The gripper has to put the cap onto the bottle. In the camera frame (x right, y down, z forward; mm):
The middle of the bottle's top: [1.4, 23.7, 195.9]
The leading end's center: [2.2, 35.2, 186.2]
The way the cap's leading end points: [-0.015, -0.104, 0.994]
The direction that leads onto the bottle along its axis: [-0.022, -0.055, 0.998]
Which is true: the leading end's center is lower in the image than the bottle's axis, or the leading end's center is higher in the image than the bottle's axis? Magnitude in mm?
11 mm lower
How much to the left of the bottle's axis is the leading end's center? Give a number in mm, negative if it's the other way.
-1
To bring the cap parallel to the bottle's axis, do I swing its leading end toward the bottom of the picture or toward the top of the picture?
down
